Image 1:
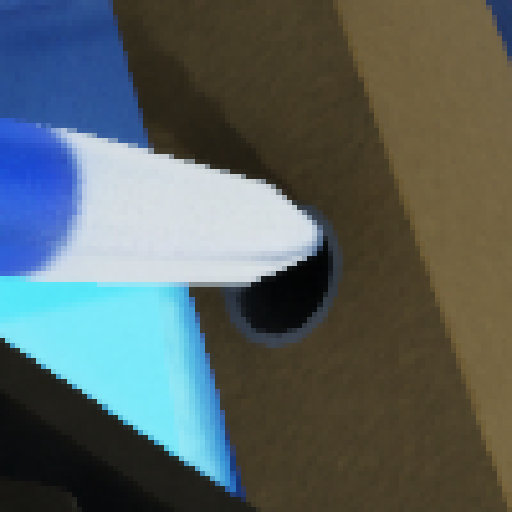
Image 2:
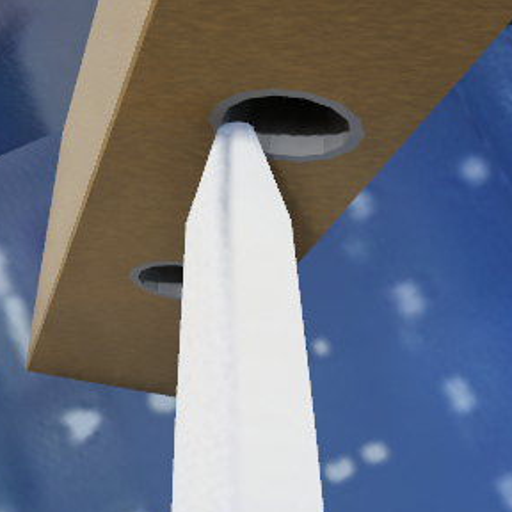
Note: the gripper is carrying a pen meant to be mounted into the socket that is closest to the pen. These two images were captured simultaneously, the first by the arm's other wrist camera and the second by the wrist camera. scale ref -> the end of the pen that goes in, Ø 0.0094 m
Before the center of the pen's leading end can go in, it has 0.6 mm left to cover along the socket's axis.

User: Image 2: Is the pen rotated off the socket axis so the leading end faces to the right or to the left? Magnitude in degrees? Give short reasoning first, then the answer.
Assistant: Leading end at (235,130)
20 mm back along its center line: (242,364)
If it were straight, that would be at (205,363)
The difference has a component of 37.3 px to the right
At about 12.75 px/mm, that's 37.3 / 12.75 = 2.9 mm
Its tail end leans asin(2.9 / 20) = 8° that way, so its leading end points to the left
=> left, 8°
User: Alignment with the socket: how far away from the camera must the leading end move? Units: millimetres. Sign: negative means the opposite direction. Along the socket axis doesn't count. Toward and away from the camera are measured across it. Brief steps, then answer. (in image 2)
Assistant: Image 2: leading end at (235,130), socket at (286,127)
Image 1: leading end at (309,239), socket at (281,273)
Let g be the gap along the axis, d the offset away from image 2's camera, and s the offset to the right in image 2
s ≈ -4.1 mm
In image 2 it looks 0.7 mm out along the axis: 0.9 g + 0.45 d + 0.01 s = 0.7
In image 1 it looks -3.5 mm across the axis (down is positive): -0.6 d + 0.8 s = -3.5
Solving: g = 0.6 mm, d = 0.4 mm
=> -0.4
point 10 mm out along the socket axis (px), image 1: (219,252)
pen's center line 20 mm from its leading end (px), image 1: (158,218)
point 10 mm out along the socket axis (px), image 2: (272,242)
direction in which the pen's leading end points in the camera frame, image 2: [-0.02, -0.97, 0.23]
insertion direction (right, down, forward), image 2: [0.13, -0.97, 0.21]
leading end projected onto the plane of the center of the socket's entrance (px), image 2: (236,123)
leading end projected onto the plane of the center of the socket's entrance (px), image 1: (312,240)
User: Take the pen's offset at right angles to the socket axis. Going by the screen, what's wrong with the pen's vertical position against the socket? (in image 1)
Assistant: It's high
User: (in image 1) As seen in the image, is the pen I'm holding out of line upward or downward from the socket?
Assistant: upward
